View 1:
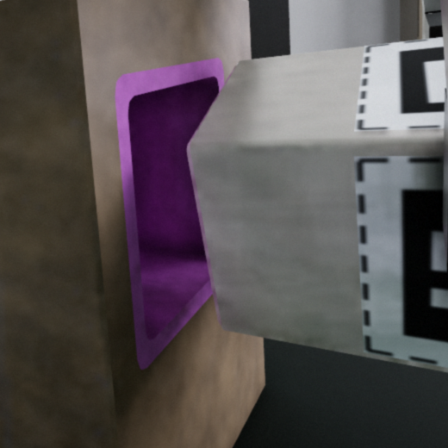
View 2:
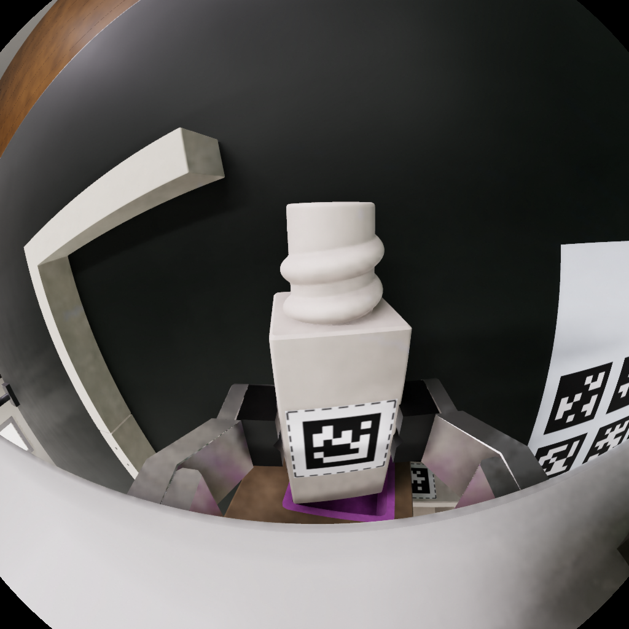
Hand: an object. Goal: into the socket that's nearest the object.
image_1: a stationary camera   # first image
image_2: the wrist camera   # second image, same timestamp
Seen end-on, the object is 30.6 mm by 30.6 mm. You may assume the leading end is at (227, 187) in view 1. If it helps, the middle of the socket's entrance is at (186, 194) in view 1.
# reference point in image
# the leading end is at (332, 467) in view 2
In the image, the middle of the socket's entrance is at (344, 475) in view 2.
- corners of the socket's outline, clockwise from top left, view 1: (126, 97), (218, 75), (228, 260), (146, 346)
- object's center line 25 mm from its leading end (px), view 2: (332, 419)
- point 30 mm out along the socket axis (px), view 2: (354, 419)
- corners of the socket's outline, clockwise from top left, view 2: (310, 438), (387, 448), (386, 516), (290, 503)
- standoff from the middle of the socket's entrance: 4.3 mm
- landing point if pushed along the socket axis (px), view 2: (331, 473)
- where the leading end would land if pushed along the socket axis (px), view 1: (198, 185)
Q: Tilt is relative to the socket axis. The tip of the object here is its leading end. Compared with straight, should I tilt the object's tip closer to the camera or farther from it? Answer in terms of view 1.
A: Farther from the camera.
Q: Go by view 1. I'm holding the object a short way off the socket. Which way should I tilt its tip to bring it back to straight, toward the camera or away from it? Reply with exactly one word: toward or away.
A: away
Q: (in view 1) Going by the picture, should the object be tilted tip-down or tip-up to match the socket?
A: tip-up
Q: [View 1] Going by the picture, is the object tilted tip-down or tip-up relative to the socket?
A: tip-down
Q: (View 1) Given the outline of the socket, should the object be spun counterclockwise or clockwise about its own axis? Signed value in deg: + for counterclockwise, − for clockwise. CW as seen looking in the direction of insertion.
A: -17
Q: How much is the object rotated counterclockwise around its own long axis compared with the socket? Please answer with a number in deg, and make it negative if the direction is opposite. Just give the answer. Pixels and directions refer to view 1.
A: 17
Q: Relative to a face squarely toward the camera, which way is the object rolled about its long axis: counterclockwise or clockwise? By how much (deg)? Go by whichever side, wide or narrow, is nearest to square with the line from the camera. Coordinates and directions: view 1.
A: 31 degrees counterclockwise
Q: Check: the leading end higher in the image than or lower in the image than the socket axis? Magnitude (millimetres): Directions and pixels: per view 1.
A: 1.4 mm higher
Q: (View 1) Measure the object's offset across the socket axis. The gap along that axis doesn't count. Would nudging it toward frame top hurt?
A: Yes
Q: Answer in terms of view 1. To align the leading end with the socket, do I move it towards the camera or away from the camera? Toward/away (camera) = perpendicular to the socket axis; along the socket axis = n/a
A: towards
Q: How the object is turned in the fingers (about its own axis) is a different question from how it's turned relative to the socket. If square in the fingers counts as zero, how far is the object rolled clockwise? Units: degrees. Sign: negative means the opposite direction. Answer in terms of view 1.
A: -7
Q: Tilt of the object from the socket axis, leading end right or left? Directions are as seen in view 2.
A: right
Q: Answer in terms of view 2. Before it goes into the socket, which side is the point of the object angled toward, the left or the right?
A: It's angled toward the right.
